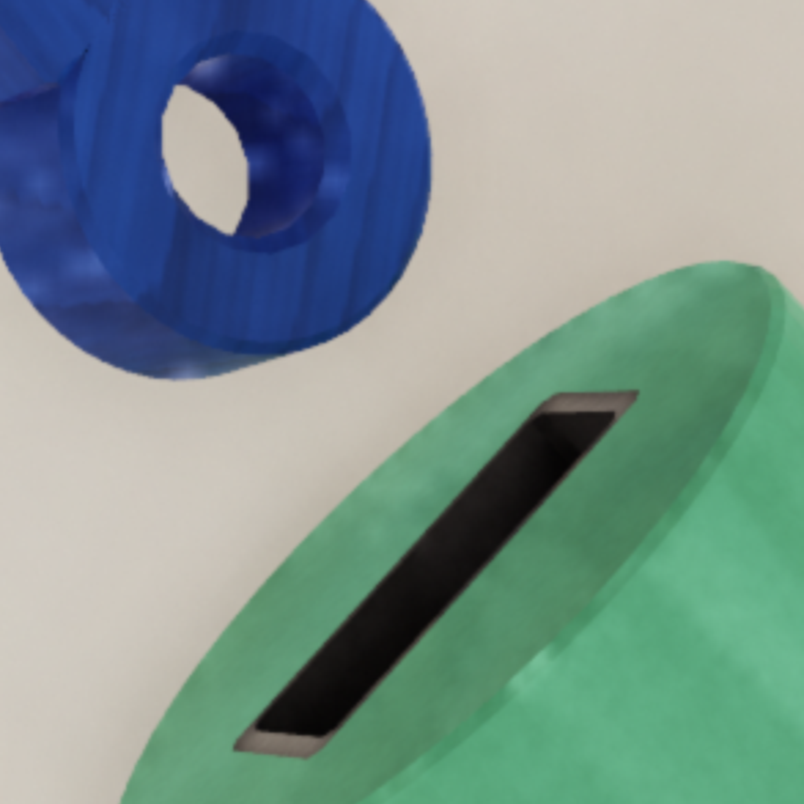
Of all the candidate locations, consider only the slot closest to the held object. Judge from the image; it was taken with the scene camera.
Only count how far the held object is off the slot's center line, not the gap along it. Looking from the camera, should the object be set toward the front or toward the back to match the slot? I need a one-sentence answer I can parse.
It should be set toward the front.

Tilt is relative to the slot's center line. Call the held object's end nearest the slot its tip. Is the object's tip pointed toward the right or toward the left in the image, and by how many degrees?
Toward the left, 5°

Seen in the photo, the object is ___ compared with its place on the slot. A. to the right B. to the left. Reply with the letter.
A

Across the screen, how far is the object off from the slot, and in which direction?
5.3 mm to the right
